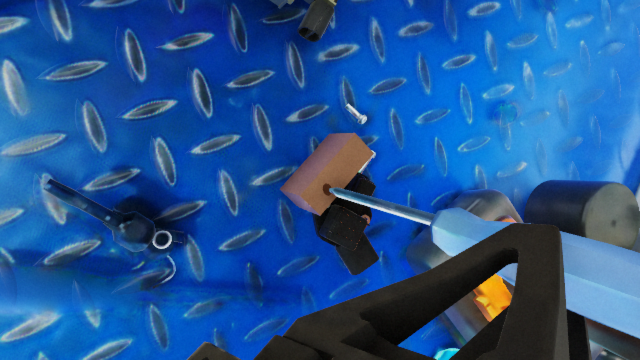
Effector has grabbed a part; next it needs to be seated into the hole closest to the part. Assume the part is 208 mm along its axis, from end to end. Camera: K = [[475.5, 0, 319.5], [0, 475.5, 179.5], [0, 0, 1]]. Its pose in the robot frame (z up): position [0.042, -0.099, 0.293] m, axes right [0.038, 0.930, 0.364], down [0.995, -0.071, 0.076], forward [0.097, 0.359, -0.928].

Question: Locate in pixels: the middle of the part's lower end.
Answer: (330, 190)
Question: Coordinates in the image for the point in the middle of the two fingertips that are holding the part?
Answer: (548, 258)
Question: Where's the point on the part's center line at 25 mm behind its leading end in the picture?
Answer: (353, 197)
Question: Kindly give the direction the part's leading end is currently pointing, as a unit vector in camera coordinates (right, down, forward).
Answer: [-0.45, -0.15, 0.88]
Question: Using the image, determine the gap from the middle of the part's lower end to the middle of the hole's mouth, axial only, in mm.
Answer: 5.0
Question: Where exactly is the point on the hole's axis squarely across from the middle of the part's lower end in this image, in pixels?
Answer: (330, 190)
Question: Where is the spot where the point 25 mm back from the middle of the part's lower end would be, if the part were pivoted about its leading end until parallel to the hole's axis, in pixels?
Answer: (349, 194)
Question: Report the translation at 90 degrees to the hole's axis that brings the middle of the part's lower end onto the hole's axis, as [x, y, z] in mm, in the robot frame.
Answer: [0.2, 0.0, 0.0]
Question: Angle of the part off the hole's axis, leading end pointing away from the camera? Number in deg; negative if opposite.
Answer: -7
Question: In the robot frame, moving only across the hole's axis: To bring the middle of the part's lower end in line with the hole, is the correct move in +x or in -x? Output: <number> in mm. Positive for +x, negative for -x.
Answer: 0.2
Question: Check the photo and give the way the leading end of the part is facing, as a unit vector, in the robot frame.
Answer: [-0.08, -0.10, -0.99]
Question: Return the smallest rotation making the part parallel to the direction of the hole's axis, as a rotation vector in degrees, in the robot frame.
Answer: [6, -5, 0]
